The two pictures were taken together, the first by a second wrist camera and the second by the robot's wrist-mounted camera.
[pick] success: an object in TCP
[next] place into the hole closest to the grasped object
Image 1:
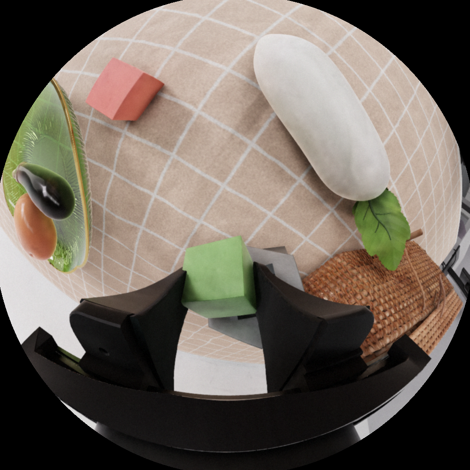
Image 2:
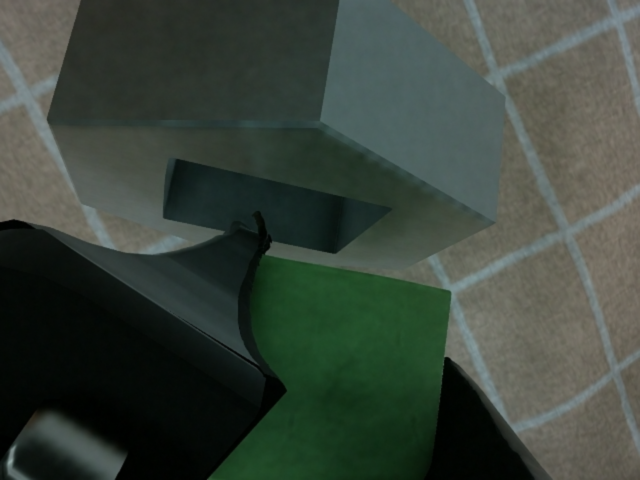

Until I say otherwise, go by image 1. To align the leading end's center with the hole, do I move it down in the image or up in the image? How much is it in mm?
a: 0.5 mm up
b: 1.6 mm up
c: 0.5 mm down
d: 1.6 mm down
b
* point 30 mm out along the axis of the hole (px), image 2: (235, 381)
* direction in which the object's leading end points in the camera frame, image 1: [0.31, 0.62, 0.72]
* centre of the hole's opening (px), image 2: (265, 213)
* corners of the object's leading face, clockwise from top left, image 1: (209, 274), (254, 265), (260, 313), (207, 318)
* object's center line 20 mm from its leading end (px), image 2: (306, 387)
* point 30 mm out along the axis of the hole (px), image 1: (241, 277)
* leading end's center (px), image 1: (231, 292)
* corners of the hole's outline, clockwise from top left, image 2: (165, 156), (394, 208), (335, 254), (162, 218)

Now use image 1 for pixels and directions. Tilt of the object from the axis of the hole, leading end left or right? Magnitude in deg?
1 deg right
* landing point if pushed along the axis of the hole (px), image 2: (330, 227)
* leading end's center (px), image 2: (323, 275)

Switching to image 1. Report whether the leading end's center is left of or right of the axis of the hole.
left

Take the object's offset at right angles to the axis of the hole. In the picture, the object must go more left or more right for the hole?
More right

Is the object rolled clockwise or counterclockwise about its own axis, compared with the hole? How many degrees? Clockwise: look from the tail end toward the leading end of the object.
3 deg clockwise
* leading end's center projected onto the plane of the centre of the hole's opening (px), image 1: (235, 295)
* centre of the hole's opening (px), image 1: (252, 291)
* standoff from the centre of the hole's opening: 9.2 mm

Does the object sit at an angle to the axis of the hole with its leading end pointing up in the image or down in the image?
down
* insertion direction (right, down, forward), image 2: [0.15, -0.95, 0.27]
